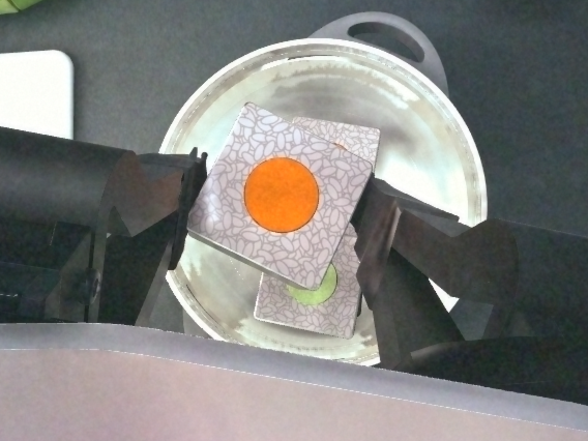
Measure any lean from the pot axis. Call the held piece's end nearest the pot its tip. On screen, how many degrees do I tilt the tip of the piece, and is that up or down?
2°, up
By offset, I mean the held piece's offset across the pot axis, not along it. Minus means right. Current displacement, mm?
10.5 mm
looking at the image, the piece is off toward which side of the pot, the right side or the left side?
the left side
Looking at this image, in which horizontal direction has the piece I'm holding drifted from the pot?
To the left.
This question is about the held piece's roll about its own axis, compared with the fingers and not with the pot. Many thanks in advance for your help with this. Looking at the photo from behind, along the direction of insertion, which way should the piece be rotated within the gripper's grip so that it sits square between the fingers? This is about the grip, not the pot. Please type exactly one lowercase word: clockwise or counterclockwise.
counterclockwise
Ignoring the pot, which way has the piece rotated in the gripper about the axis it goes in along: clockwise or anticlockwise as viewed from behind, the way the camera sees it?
clockwise
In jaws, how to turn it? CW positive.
-15°
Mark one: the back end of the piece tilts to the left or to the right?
right
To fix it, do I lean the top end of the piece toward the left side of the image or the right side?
Left side
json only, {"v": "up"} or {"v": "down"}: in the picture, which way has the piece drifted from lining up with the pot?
{"v": "down"}
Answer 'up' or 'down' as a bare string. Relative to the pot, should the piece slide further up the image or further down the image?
up
